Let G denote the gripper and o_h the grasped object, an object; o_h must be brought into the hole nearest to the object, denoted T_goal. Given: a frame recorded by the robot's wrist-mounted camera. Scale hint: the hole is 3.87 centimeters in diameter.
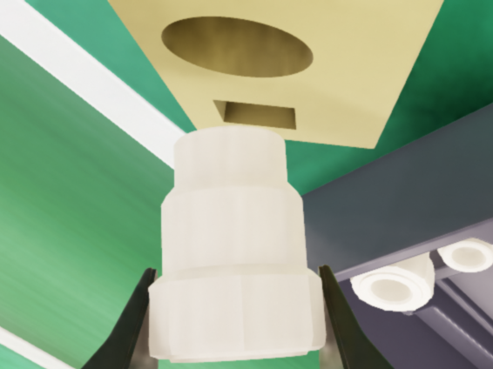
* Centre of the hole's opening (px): [237, 50]
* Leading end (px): [229, 144]
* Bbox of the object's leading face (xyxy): [173, 124, 284, 160]
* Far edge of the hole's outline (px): [234, 75]
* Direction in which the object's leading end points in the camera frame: [-0.06, -0.98, 0.21]
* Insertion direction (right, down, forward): [0.12, -0.98, 0.12]
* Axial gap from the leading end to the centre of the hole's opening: 21.5 mm
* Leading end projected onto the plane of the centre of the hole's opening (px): [239, 68]
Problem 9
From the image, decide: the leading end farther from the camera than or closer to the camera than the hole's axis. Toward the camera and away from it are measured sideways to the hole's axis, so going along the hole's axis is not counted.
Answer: Farther
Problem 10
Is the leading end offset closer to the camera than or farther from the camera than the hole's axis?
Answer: Farther
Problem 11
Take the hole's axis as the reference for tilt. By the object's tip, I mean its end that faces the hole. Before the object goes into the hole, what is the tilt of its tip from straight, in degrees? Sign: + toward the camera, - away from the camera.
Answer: -6°
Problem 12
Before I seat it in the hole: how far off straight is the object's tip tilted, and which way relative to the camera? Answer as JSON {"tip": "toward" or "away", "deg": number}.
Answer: {"tip": "away", "deg": 6}
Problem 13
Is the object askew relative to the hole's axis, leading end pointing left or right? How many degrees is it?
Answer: Left, 10°
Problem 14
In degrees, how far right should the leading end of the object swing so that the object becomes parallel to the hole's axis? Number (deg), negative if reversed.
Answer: +10
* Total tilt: 12°
